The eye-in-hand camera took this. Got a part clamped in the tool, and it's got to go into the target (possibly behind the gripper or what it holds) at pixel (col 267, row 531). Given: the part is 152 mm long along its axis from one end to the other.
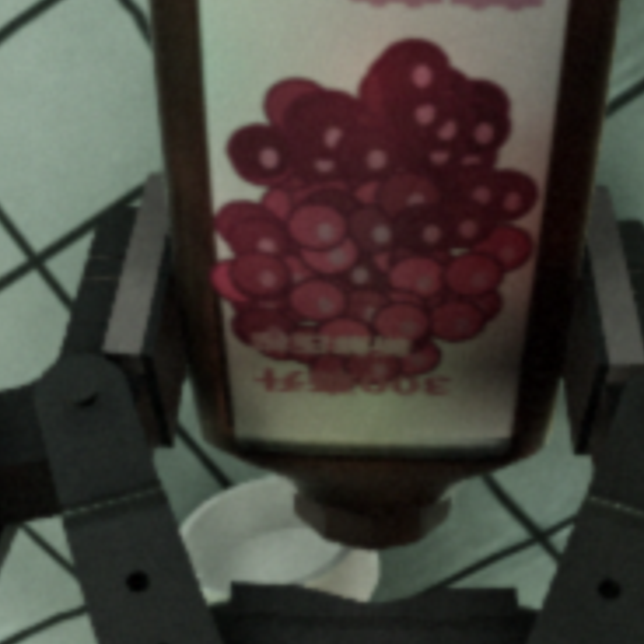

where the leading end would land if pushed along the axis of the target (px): [379, 508]
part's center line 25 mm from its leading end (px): [373, 396]
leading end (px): [372, 483]
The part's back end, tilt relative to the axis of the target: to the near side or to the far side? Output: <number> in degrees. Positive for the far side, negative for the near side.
-19
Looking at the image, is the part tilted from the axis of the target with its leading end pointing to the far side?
yes
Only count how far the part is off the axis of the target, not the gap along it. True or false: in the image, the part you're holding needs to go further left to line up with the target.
True
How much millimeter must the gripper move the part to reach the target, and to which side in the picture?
21.6 mm to the left
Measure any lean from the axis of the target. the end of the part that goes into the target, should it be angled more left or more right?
right
